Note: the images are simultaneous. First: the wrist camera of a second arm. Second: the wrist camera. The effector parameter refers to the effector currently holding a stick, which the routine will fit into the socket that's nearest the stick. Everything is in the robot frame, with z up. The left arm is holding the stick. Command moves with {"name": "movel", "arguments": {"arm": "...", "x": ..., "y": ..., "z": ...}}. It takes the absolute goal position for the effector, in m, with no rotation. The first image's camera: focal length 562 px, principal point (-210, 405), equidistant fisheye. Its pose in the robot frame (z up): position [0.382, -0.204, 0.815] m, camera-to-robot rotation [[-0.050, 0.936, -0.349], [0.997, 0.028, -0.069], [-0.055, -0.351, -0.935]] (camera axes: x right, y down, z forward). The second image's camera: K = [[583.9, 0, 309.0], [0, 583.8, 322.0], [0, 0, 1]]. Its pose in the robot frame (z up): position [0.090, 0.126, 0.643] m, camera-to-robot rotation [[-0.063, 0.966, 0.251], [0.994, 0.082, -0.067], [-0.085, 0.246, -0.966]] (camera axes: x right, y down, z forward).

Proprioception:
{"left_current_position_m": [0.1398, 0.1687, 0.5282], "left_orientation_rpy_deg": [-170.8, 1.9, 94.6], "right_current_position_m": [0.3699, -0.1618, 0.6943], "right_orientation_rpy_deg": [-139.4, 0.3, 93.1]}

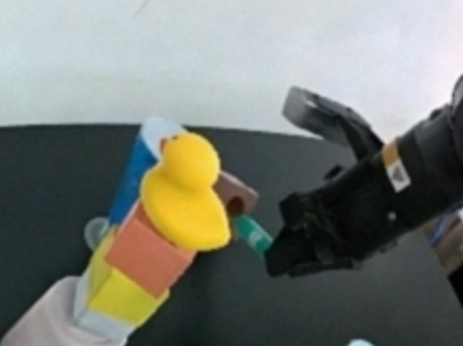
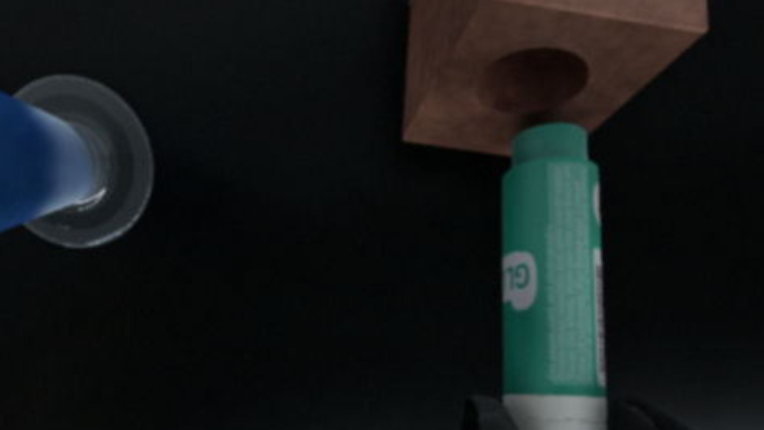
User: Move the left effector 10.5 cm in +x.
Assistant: {"name": "movel", "arguments": {"arm": "left", "x": 0.2448, "y": 0.1687, "z": 0.5282}}
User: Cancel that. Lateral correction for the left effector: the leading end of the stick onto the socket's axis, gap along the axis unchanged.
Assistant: {"name": "movel", "arguments": {"arm": "left", "x": 0.1347, "y": 0.1611, "z": 0.5386}}
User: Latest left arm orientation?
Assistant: [-170.8, 1.9, 94.6]
